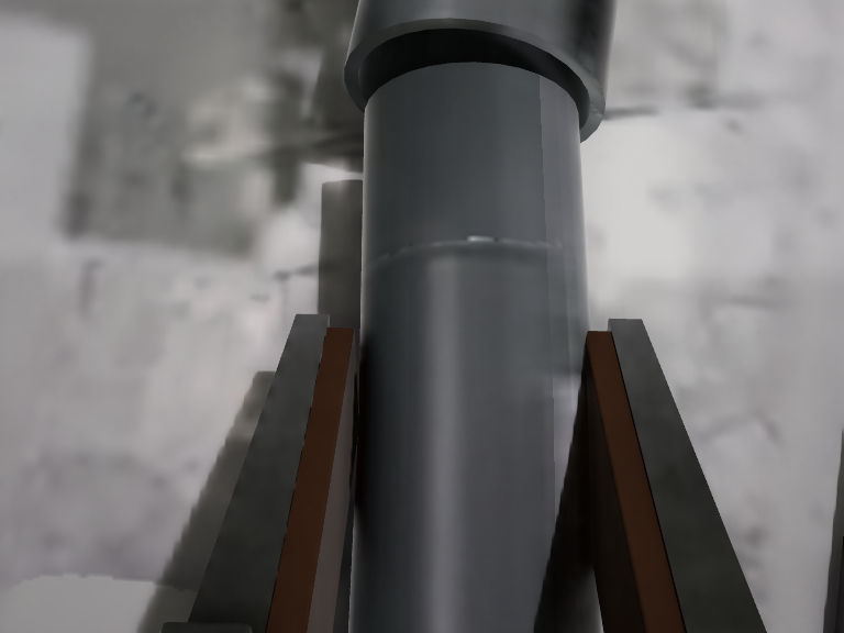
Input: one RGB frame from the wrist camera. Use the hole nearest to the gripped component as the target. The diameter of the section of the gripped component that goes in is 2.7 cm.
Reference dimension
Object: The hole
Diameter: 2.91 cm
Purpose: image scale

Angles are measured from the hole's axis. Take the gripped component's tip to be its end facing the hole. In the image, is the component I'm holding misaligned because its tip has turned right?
No

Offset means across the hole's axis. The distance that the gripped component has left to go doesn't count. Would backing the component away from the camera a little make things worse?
Yes

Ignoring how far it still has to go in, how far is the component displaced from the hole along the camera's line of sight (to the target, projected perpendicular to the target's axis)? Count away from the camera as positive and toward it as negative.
+1.4 mm
